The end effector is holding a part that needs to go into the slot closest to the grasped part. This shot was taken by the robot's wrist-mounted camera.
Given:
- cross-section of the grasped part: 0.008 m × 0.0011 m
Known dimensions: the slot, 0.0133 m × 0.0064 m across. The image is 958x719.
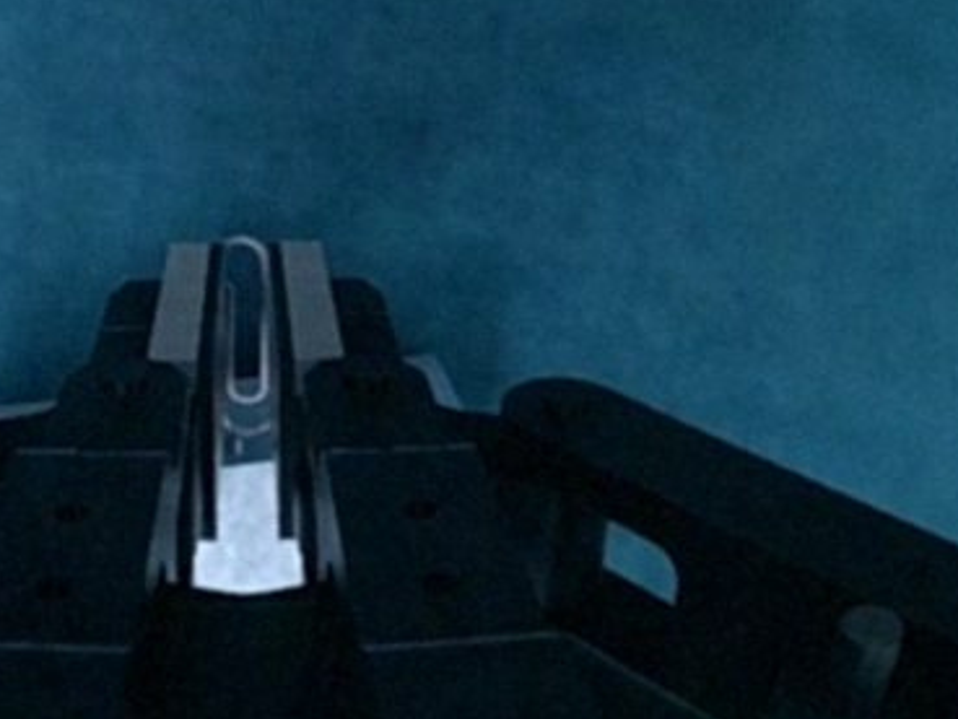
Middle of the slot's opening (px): [193, 450]
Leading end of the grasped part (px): [247, 435]
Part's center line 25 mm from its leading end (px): [245, 259]
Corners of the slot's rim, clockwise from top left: [146, 446], [240, 435], [242, 455], [145, 466]
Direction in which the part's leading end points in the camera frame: [0.01, 0.98, 0.18]
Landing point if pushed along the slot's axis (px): [249, 450]
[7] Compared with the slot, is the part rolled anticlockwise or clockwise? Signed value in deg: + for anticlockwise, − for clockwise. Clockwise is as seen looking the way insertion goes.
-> -10
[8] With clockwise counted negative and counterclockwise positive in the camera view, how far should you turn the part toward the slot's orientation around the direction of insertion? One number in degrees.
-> +10°
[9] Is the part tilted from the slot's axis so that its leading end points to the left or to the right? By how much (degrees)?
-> Left, 6 degrees
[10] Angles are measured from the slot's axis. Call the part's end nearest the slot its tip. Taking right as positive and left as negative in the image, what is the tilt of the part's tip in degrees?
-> -6°
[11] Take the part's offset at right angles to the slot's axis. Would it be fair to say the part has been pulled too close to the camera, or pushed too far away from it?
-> pulled
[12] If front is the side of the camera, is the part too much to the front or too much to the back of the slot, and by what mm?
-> Too much to the front, 2.2 mm.
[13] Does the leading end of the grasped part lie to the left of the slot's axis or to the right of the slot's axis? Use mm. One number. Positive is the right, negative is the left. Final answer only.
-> 7.6
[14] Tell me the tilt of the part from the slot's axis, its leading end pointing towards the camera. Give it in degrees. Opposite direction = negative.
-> 1
